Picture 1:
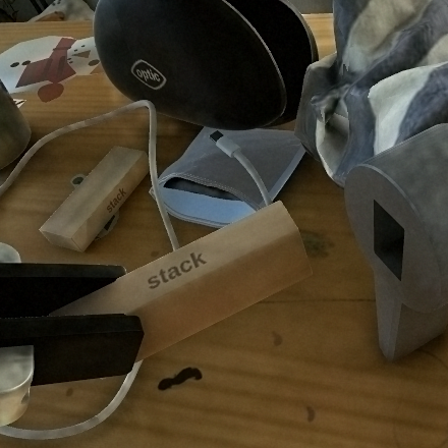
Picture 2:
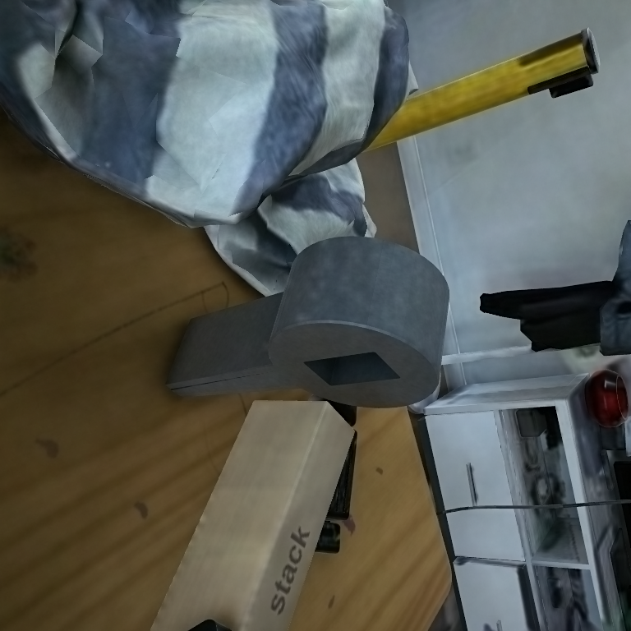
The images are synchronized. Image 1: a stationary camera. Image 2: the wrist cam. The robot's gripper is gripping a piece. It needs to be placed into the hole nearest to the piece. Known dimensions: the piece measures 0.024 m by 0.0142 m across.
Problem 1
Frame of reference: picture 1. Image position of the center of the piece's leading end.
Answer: [297, 238]

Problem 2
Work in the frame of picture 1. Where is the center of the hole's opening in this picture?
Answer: [387, 242]

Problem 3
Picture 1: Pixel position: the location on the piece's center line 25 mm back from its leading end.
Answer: [226, 273]

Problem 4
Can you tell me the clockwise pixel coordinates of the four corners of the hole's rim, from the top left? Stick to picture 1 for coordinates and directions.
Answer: [373, 198], [404, 229], [401, 281], [374, 252]

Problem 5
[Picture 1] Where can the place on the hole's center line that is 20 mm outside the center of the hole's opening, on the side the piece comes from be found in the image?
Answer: [333, 272]

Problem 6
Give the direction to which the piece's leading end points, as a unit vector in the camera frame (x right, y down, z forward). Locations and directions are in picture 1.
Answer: [0.89, -0.45, 0.08]

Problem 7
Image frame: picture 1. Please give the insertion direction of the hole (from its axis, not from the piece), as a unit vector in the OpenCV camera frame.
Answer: [0.86, -0.47, 0.20]

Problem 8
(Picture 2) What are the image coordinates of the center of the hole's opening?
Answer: [351, 370]

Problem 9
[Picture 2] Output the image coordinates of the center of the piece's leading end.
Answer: [303, 414]

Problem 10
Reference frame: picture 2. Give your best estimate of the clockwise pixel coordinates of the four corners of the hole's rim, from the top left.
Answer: [302, 362], [374, 351], [401, 378], [330, 386]

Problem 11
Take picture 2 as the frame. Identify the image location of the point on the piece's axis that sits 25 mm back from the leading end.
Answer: [266, 508]

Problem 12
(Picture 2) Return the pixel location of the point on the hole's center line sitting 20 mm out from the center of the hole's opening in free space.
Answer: [337, 433]

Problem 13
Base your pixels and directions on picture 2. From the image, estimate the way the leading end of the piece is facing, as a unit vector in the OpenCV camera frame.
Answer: [0.33, -0.78, 0.53]

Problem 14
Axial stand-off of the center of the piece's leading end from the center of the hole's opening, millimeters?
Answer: 22.5 mm

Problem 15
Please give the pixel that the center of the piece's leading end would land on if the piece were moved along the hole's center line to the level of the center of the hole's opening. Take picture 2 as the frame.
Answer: [322, 339]

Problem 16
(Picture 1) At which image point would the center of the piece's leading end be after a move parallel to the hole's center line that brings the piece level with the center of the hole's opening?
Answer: [357, 207]

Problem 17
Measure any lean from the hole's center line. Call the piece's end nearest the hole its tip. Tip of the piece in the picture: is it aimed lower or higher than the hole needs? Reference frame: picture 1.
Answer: lower

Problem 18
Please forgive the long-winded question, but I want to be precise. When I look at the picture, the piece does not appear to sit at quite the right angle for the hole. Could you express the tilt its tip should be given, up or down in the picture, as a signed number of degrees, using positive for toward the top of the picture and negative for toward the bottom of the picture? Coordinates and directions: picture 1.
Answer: +2°

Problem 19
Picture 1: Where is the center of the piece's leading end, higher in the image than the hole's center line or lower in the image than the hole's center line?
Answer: Higher

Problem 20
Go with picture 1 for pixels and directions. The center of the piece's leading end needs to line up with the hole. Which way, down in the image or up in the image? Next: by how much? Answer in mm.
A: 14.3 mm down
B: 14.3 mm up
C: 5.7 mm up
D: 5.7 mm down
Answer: A

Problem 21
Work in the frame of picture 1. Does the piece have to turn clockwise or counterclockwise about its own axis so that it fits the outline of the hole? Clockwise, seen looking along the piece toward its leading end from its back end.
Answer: Counterclockwise

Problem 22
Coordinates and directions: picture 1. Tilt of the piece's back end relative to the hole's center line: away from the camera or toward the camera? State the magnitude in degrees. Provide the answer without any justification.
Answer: Away, 7 degrees

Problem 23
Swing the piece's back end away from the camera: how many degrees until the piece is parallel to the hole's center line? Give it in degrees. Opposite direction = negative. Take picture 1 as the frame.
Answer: -7

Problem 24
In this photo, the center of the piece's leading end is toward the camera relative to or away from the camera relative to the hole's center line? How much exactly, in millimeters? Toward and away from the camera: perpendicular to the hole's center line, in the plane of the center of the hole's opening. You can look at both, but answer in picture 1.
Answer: Away, 9.3 mm

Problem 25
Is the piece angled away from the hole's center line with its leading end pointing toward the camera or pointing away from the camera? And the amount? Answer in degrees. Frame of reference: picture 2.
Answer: Away, 1 degree
